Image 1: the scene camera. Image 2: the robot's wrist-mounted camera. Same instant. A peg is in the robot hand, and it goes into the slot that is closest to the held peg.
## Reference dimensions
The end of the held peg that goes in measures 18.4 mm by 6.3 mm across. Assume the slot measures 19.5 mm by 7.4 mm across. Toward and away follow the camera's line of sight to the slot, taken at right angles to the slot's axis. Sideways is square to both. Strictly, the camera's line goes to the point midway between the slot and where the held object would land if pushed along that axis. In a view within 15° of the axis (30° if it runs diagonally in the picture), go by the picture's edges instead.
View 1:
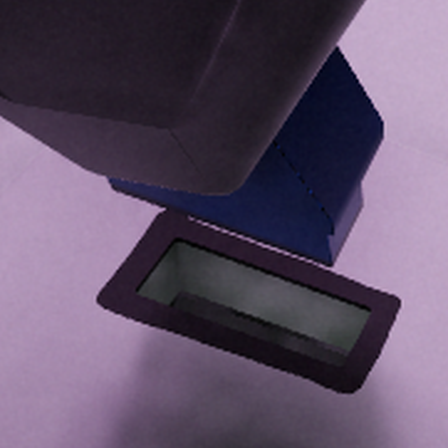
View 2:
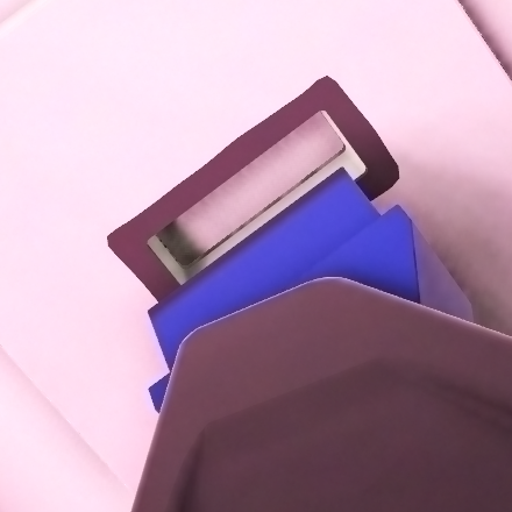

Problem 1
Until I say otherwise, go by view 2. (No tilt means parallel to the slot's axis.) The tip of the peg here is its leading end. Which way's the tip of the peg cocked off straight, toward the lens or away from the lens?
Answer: Toward
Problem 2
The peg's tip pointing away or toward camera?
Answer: toward
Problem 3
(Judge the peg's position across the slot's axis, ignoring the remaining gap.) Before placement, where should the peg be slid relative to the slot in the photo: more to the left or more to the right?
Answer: It should be slid more to the right.
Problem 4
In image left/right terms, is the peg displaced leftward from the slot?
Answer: Yes
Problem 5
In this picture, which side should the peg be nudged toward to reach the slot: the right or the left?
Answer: It should be nudged toward the right.
